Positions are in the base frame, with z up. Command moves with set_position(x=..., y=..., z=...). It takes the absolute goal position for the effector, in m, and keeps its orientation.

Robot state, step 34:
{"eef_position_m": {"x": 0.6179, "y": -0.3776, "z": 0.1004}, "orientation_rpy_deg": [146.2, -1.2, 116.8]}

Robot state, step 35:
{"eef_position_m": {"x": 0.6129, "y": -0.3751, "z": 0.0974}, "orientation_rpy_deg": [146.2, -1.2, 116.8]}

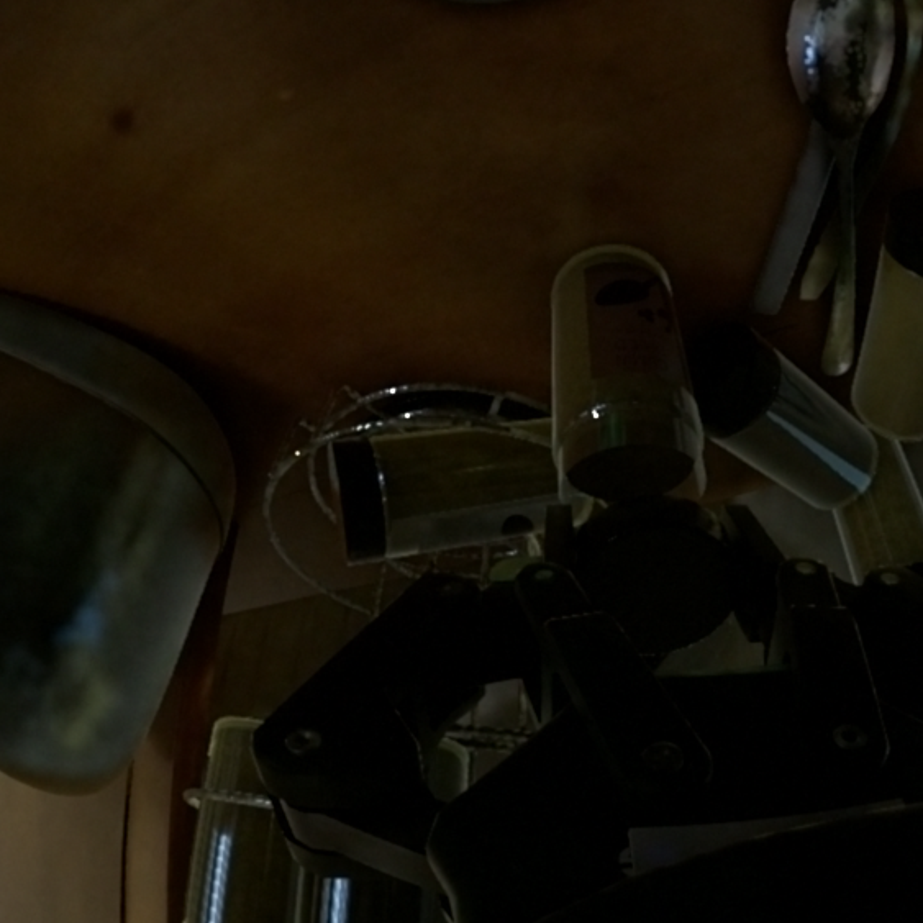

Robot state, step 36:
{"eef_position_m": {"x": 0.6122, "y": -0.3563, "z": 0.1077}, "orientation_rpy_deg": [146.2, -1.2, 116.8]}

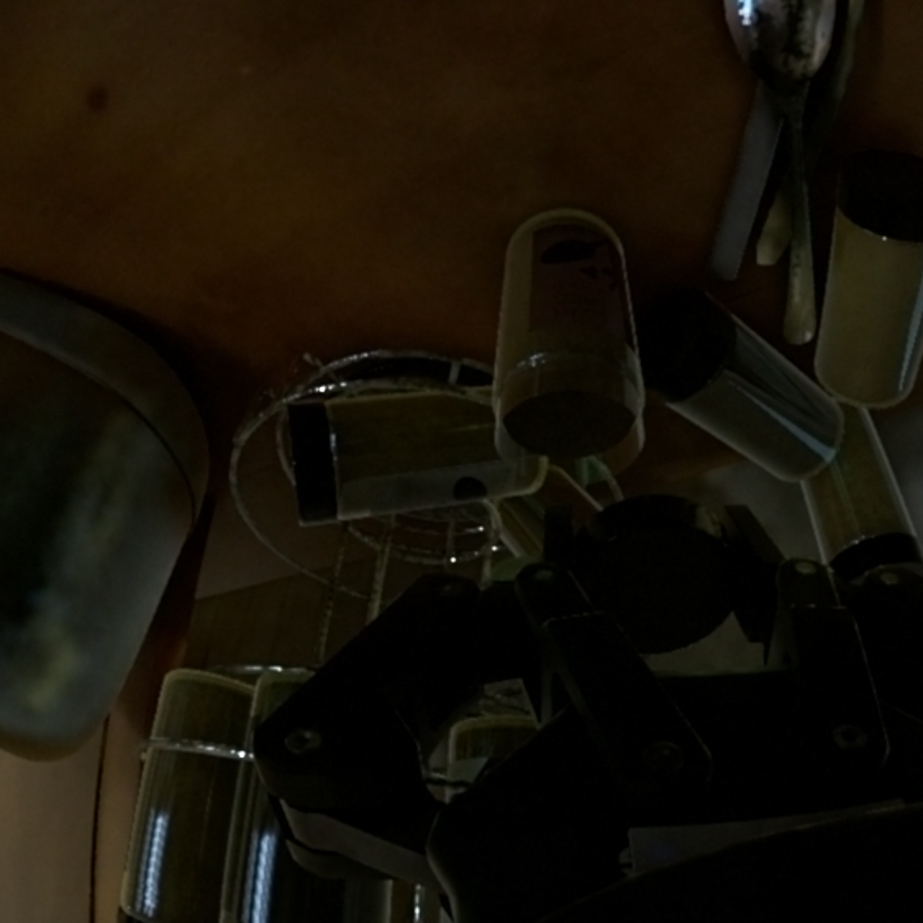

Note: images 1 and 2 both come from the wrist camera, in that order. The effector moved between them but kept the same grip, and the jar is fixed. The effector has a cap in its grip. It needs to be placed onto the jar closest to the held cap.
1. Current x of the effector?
0.6122 m
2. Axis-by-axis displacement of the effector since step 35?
{"x": -0.0007, "y": 0.0188, "z": 0.0103}
